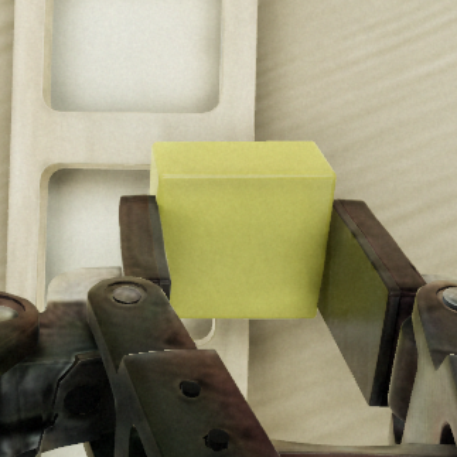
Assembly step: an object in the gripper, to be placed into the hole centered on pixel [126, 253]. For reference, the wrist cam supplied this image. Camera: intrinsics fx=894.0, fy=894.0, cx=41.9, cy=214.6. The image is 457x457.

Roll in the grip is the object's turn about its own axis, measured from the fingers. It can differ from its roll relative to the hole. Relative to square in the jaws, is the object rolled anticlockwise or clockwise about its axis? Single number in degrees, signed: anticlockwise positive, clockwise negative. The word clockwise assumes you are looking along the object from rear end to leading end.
0.6
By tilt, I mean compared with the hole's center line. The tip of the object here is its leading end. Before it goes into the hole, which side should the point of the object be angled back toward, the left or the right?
It should be angled back toward the right.
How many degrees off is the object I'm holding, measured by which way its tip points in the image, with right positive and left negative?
-5.7°
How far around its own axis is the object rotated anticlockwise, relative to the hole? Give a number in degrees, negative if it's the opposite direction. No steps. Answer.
0.5
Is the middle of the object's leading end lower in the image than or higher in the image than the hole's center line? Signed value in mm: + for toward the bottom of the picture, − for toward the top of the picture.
-8.5
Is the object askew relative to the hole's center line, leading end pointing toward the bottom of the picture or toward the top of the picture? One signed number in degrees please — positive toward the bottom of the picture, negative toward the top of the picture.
-28.3
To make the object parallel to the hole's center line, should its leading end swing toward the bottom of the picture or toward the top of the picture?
Down
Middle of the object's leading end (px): x=227, y=211
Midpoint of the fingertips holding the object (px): x=234, y=243
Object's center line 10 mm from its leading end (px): x=235, y=234
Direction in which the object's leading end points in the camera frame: [0.03, -0.44, 0.90]
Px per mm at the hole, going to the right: 4.5
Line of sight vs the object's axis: 27.6 deg
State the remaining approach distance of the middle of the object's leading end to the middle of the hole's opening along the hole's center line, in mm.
Can't tell exactly from nearly end-on: about 0 to 17 mm. A side view would help.
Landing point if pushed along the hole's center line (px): x=223, y=214
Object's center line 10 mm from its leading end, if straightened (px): x=230, y=209
